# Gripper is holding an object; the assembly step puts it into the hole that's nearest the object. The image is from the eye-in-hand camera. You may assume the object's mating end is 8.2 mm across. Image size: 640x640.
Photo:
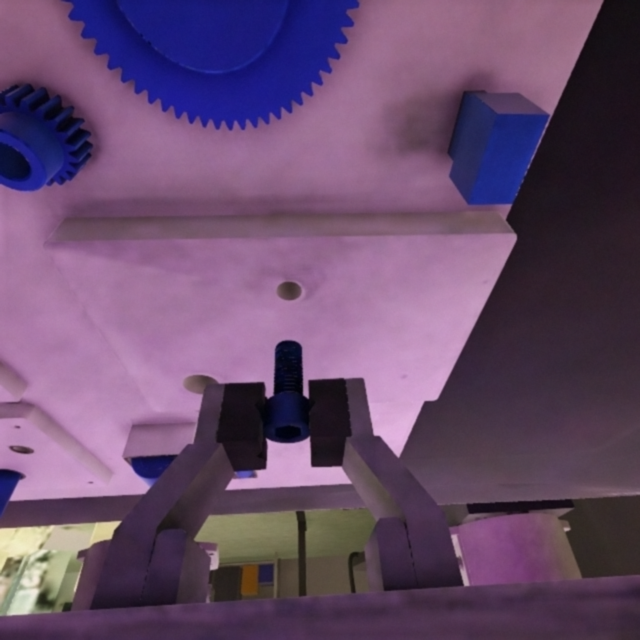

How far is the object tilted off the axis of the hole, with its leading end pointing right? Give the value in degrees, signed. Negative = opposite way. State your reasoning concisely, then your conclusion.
Leading end at (288, 347)
20 mm back along its center line: (287, 405)
If it were straight, that would be at (288, 406)
The difference has a component of 0.6 px left
At about 3.78 px/mm, that's 0.6 / 3.78 = 0.2 mm
Its rear end leans asin(0.2 / 20) = 1° that way, so its leading end points right
=> 1
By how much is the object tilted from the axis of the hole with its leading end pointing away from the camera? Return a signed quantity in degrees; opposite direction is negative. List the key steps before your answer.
Leading end at (288, 347)
20 mm back along its center line: (287, 405)
If it were straight, that would be at (288, 406)
The difference has a component of 1.3 px closer to the camera
At about 1.89 px/mm, that's 1.3 / 1.89 = 0.7 mm
Its rear end leans asin(0.7 / 20) = 2° that way, so its leading end points farther from the camera
=> 2
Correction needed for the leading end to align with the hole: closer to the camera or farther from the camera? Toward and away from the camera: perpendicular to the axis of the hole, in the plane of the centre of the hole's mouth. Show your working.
Leading end at (288, 347), hole at (289, 291)
Gap along the axis ≈ 27.1 mm
Pushed straight in, it lands at (289, 287)
Its miss has a component of 3.5 px closer to the camera
Scale that way ≈ 2.07 px/mm
Offset = 3.5 / 2.07 = 1.7 mm
=> Farther
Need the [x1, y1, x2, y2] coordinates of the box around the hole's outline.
[276, 282, 301, 300]
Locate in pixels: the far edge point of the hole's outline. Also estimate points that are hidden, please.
(289, 300)
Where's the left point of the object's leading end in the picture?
(274, 347)
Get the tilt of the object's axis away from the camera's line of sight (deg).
50
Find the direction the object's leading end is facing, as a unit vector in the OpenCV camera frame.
[-0.05, -0.71, 0.70]
